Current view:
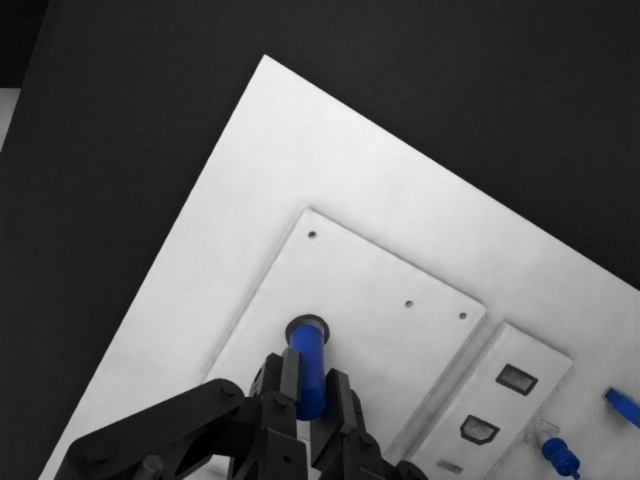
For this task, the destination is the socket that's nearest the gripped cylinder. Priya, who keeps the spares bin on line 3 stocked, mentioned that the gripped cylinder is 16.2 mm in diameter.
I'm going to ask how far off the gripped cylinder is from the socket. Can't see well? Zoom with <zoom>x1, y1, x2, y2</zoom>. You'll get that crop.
<zoom>230, 300, 370, 440</zoom>
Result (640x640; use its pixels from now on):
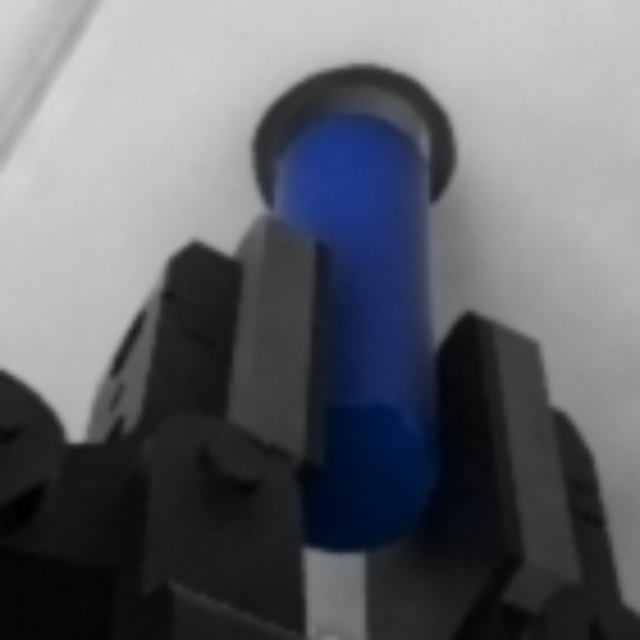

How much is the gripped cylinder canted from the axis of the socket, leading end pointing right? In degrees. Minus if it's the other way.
7

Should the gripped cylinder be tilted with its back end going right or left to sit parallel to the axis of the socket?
Right

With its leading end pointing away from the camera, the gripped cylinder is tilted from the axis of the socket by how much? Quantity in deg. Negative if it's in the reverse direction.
0

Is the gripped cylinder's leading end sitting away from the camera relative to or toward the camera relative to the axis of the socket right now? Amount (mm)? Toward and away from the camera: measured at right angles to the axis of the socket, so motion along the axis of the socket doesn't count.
0 mm

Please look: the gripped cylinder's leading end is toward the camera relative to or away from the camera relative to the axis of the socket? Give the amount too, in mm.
0 mm

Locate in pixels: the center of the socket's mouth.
(352, 157)

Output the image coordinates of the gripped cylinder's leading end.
(353, 179)

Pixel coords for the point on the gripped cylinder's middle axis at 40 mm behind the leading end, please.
(346, 414)

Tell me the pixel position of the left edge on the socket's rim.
(274, 174)

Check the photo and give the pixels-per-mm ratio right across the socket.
9.2

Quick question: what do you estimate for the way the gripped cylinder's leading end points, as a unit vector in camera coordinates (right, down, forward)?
[-0.01, -0.33, 0.94]

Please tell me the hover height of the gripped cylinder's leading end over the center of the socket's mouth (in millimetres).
4 mm

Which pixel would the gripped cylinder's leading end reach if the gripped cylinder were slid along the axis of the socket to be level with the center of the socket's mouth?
(349, 160)

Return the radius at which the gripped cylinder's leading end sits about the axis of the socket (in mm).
1 mm
